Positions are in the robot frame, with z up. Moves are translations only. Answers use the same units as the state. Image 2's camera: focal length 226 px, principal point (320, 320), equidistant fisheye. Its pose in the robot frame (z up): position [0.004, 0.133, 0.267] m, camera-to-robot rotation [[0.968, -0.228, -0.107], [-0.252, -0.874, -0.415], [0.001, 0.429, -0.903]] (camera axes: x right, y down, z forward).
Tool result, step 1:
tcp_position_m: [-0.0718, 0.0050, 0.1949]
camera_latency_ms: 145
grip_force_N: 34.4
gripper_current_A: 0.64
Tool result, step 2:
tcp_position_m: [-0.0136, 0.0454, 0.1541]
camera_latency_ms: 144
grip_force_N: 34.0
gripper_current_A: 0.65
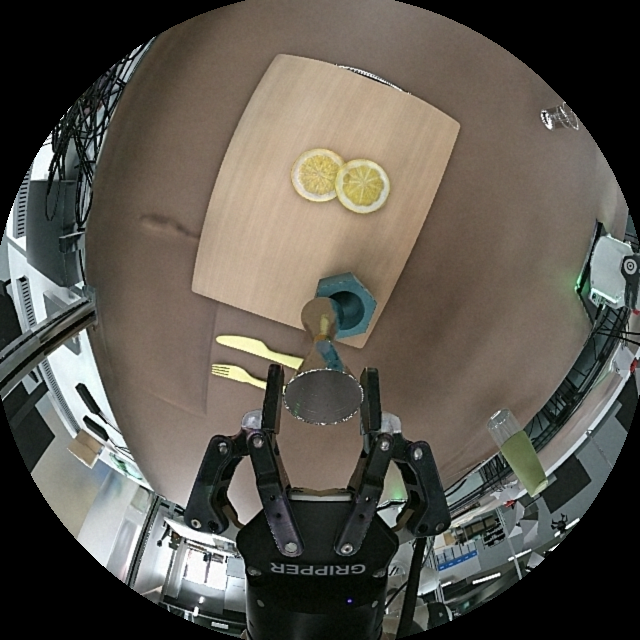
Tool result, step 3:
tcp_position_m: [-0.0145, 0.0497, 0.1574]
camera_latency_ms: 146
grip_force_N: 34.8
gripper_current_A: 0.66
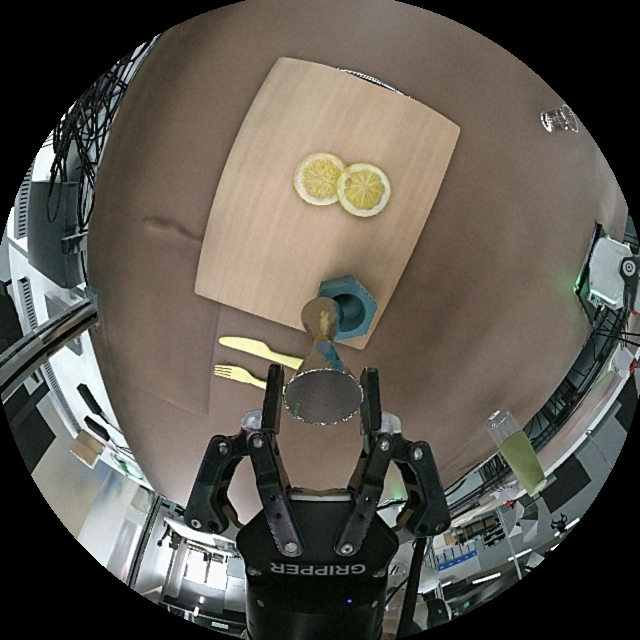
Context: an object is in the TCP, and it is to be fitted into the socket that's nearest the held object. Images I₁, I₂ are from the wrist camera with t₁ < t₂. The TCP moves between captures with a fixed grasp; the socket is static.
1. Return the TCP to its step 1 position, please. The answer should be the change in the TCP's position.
[-0.0573, -0.0447, 0.0375]
